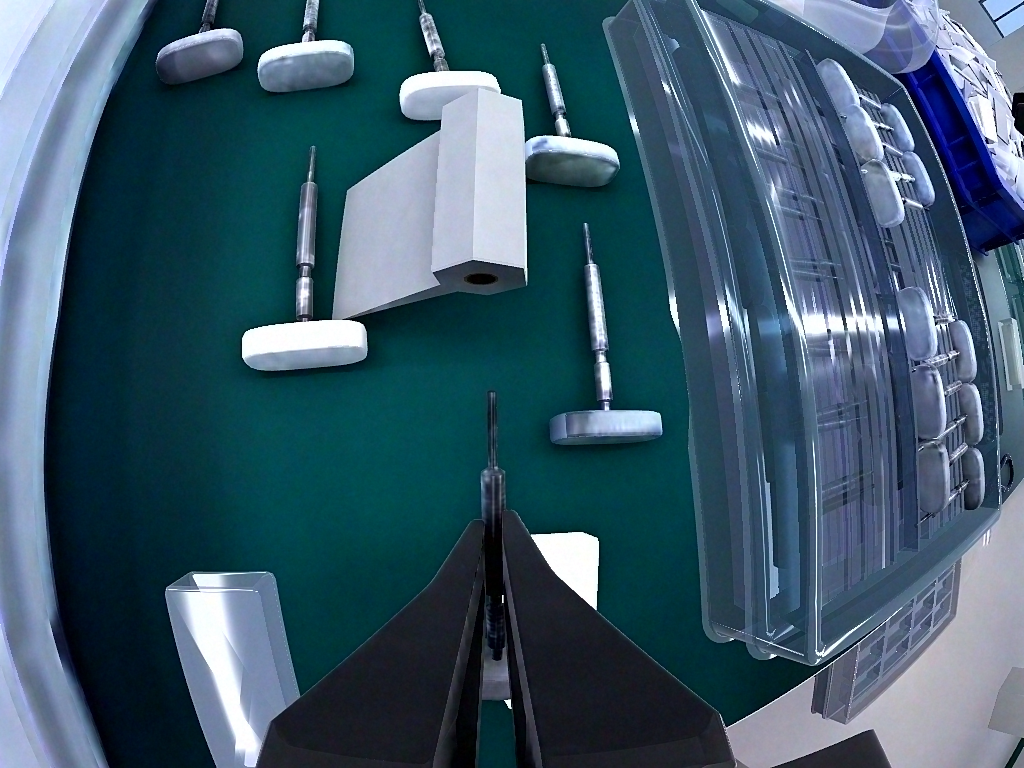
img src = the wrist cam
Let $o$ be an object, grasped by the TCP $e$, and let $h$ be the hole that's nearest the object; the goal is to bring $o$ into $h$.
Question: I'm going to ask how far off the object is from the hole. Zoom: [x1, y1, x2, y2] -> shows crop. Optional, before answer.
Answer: [290, 190, 630, 530]
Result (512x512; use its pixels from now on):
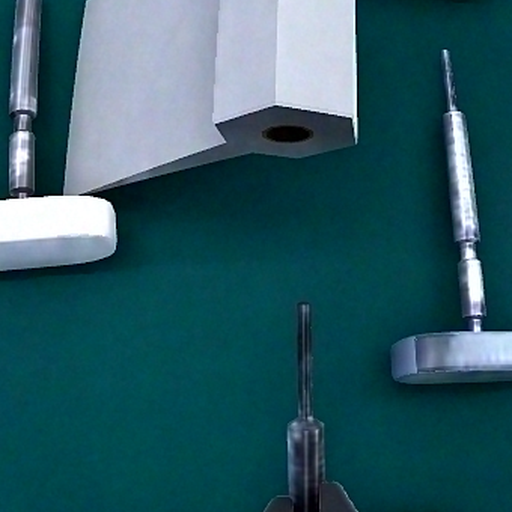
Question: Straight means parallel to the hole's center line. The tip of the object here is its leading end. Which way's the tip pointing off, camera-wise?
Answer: Toward the camera.
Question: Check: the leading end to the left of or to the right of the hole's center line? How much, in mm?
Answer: 2.5 mm right
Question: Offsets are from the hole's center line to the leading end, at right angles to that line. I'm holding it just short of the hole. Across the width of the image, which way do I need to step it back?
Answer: To the left.
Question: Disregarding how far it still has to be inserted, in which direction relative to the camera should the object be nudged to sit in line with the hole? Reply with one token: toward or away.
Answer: toward
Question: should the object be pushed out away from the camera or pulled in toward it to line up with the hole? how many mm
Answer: pulled in toward the camera, 2.8 mm
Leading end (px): (303, 301)
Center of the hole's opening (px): (287, 134)
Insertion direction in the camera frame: [-0.01, -0.99, 0.14]
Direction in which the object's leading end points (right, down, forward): [-0.01, -1.00, -0.10]
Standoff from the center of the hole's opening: 25.2 mm
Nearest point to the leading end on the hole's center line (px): (286, 299)
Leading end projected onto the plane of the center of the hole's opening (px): (304, 140)
